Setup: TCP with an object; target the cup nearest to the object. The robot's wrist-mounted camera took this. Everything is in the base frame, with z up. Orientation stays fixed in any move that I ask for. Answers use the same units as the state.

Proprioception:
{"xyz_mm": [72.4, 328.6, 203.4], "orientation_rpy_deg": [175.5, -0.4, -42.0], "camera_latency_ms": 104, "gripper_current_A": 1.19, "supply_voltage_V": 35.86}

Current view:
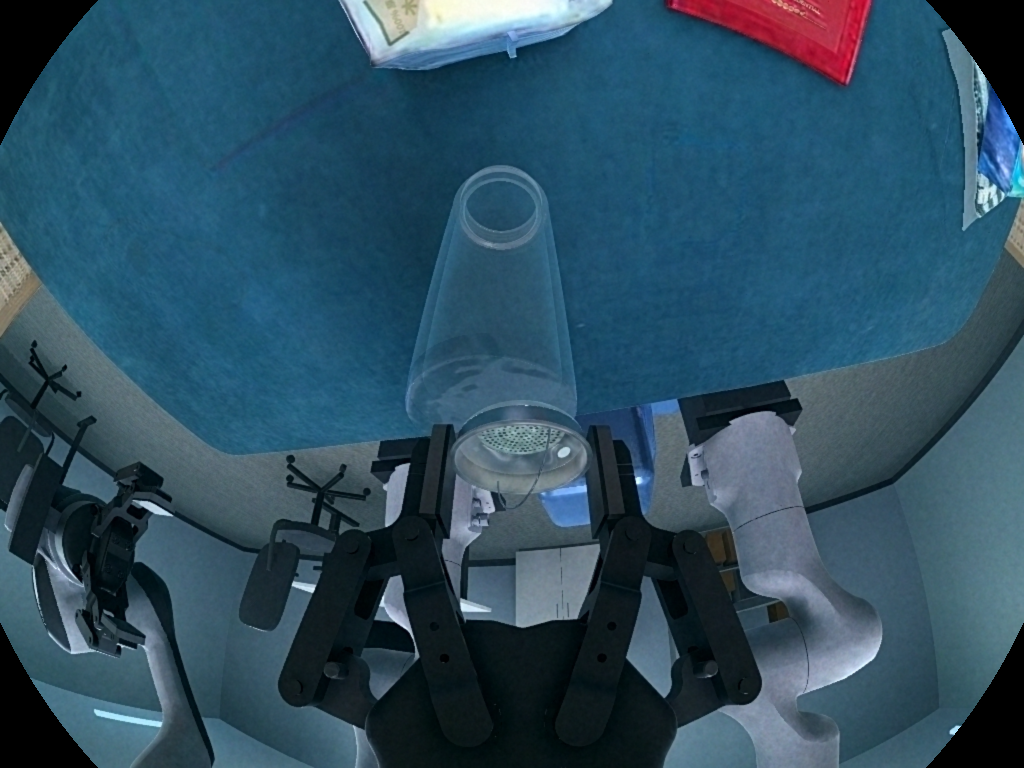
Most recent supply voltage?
35.86 V
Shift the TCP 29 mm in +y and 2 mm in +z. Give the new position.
[72.4, 357.6, 205.4]
